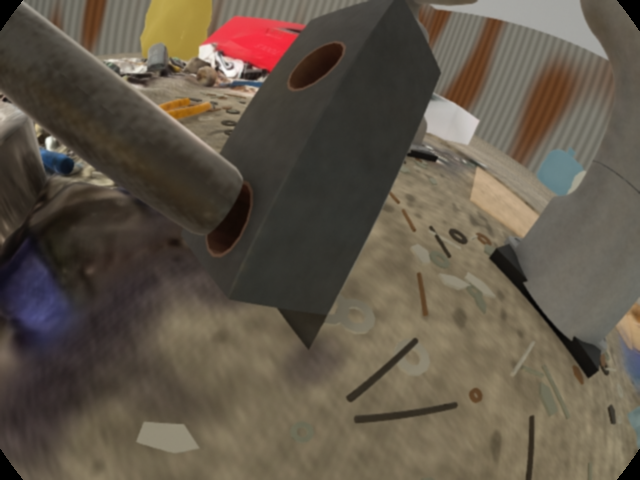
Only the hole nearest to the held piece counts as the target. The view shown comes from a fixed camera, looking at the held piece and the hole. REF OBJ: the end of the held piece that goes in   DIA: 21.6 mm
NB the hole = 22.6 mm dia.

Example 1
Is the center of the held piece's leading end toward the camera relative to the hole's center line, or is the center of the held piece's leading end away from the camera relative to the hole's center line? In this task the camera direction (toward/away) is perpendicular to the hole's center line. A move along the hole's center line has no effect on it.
Toward

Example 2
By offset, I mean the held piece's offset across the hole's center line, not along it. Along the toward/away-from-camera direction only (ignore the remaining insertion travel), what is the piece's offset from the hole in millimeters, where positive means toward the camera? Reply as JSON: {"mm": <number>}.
{"mm": 2.7}
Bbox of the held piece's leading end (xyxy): [199, 174, 244, 236]
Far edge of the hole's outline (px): (212, 210)

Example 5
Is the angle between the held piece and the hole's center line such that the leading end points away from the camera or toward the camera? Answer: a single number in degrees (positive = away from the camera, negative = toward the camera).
-8

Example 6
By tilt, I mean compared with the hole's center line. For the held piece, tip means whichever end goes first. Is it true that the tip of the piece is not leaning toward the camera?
No

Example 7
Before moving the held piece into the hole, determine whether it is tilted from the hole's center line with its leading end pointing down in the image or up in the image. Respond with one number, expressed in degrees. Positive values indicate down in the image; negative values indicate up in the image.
10
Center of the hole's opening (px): (226, 217)
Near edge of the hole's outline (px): (244, 225)
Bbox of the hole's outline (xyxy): [207, 183, 250, 253]
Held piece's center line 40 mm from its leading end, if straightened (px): (89, 143)
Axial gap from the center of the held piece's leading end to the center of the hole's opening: 4.9 mm
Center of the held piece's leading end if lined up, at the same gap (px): (213, 211)
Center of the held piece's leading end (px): (220, 204)
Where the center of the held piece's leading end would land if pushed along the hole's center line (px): (234, 210)
